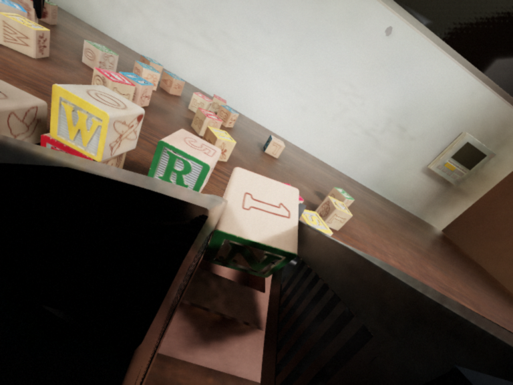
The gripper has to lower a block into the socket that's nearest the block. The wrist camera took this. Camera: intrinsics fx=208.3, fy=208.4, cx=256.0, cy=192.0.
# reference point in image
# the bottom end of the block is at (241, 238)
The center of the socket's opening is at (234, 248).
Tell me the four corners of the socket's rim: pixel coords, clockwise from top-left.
(210, 213), (265, 238), (265, 293), (189, 263)

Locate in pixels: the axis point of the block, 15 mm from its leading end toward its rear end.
(251, 224)

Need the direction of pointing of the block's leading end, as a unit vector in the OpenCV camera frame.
[-0.33, 0.57, 0.75]

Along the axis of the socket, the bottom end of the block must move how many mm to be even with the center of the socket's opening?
8 mm

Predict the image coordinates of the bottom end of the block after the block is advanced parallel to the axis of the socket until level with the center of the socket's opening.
(234, 249)

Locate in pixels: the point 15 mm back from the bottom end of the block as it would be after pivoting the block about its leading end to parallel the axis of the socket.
(257, 216)

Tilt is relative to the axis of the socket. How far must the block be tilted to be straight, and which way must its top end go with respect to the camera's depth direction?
23 degrees, top end away from the camera

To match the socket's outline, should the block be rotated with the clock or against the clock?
with

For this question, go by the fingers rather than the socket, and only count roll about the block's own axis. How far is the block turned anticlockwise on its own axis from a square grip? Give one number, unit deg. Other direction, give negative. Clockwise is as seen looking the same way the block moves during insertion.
3

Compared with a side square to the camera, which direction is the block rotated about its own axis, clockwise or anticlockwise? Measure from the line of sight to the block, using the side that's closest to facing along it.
anticlockwise
